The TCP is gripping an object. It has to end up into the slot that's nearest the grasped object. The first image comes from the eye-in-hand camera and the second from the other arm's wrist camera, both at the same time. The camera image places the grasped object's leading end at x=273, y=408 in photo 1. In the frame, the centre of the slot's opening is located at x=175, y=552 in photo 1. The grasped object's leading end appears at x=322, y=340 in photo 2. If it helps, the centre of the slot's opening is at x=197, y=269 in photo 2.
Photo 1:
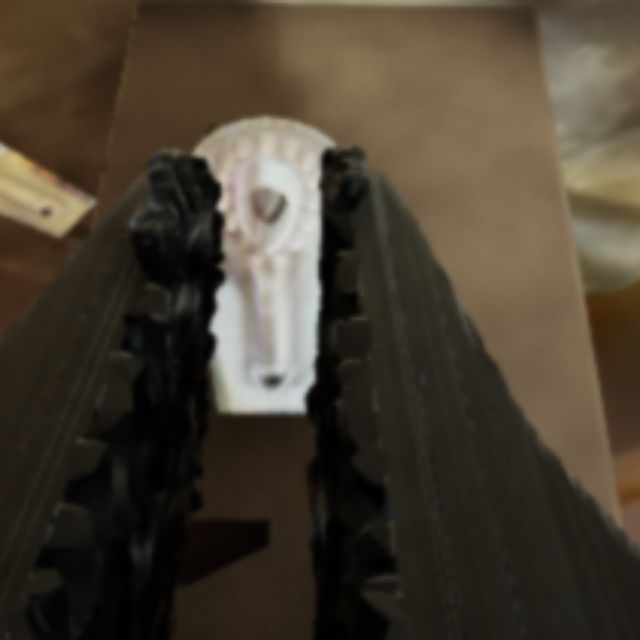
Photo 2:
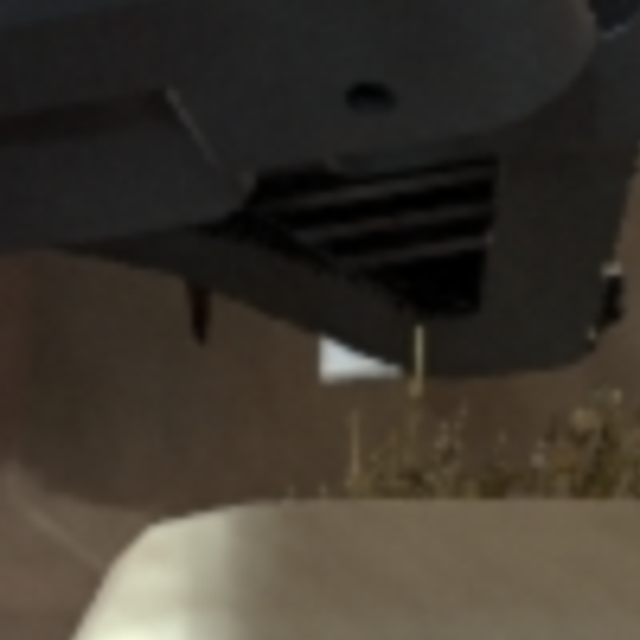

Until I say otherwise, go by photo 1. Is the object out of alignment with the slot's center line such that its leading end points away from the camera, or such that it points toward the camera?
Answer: toward
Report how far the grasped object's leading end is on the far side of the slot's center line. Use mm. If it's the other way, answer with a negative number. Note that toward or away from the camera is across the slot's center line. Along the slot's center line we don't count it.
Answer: 4.3
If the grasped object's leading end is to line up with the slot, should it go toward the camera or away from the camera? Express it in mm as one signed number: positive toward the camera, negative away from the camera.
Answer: 4.3
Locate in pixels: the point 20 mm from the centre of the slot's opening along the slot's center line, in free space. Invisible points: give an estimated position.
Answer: x=162, y=395
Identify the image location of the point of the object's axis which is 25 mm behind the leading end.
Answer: x=267, y=157
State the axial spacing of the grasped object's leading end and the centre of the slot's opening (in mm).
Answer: 10.3 mm
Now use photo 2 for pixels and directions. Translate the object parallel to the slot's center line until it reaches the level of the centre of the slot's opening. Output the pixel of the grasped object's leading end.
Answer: x=221, y=366
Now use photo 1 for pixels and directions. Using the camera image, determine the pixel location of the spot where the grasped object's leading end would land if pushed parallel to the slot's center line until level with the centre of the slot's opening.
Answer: x=274, y=485
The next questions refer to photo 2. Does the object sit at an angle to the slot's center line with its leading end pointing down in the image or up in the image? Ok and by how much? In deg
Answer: up, 3°
